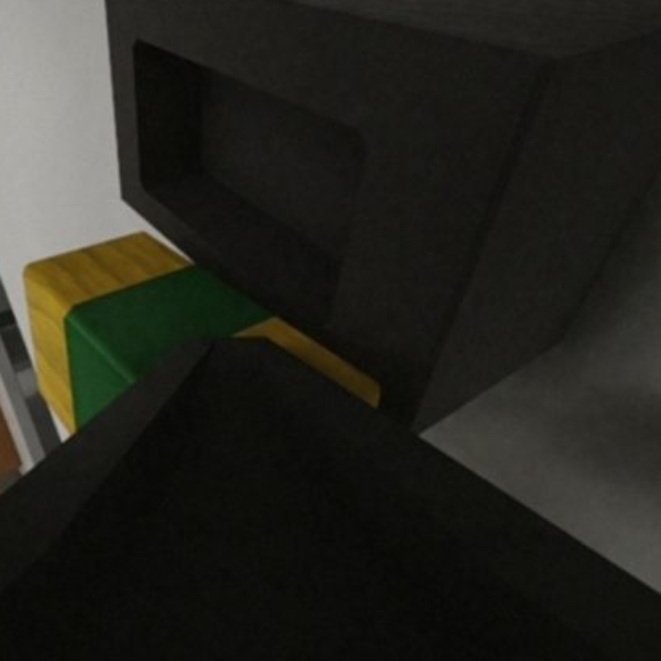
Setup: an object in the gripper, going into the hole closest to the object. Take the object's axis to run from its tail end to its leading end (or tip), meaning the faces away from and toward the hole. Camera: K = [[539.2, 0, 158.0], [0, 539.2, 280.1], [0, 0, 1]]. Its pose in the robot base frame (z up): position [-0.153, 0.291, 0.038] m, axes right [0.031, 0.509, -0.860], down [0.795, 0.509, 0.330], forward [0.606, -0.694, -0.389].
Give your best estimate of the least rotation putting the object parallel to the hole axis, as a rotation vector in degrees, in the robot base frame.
[3, 5, 0]

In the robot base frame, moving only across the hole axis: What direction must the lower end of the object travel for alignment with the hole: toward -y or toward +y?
-y

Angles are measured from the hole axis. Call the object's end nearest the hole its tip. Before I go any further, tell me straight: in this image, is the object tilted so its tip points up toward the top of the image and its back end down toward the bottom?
No

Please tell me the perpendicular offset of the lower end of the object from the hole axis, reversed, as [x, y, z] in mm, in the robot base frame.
[-23.2, -12.7, 0.0]

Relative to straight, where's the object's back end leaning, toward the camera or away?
It's leaning toward the camera.

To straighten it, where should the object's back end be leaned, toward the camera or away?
It should be leaned away from the camera.

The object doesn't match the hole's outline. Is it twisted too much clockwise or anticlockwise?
anticlockwise

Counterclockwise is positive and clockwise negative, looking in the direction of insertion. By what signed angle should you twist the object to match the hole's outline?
-5.2°

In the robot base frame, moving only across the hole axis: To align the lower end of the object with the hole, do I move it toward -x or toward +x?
-x

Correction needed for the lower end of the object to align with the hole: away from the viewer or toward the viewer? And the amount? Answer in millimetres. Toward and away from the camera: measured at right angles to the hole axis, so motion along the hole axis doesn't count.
6 mm toward

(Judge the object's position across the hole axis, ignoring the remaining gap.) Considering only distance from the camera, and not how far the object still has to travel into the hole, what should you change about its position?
Move it closer to the camera

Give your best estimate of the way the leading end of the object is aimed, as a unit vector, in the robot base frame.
[0.09, -0.06, -0.99]

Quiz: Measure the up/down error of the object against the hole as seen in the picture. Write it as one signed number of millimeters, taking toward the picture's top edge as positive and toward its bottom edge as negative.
-26 mm

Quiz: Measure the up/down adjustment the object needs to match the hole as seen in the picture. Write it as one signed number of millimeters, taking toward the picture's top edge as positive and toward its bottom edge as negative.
+26 mm
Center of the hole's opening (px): (218, 169)
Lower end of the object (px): (234, 359)
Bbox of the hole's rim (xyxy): [131, 36, 370, 336]
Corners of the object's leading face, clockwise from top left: (146, 225), (392, 380), (349, 534), (148, 348)
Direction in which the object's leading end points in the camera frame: [0.83, -0.28, 0.48]
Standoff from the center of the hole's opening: 5 mm
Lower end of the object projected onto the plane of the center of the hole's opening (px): (263, 345)
